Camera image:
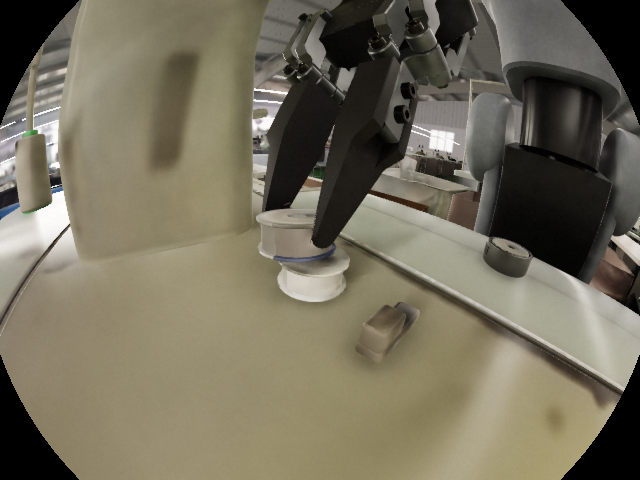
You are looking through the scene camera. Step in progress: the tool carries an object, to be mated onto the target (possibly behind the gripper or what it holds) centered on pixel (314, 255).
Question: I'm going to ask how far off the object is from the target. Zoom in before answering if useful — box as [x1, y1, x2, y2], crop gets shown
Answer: [200, 120, 420, 340]
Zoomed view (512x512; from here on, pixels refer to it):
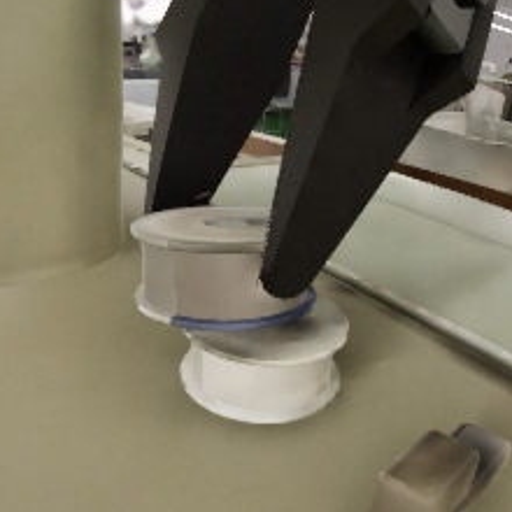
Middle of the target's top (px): x=265, y=315

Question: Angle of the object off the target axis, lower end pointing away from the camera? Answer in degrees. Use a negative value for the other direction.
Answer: -6

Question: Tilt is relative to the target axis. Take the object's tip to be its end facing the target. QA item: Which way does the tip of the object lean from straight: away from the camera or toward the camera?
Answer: The tip leans 6° toward the camera.
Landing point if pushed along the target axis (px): x=224, y=323
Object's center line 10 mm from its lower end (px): x=225, y=227

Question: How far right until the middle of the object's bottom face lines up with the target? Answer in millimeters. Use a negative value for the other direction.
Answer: 6.0

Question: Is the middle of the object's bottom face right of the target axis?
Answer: No
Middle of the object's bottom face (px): x=225, y=296

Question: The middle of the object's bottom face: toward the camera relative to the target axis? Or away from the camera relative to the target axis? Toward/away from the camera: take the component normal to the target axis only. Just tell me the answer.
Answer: Toward

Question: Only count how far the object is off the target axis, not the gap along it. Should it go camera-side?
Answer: No.
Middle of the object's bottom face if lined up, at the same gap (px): x=267, y=289
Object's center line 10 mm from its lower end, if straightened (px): x=228, y=229
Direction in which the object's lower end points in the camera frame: [-0.03, 0.95, 0.30]

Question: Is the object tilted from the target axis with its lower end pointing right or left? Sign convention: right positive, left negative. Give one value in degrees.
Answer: 3

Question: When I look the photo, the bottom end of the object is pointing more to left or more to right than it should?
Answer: right
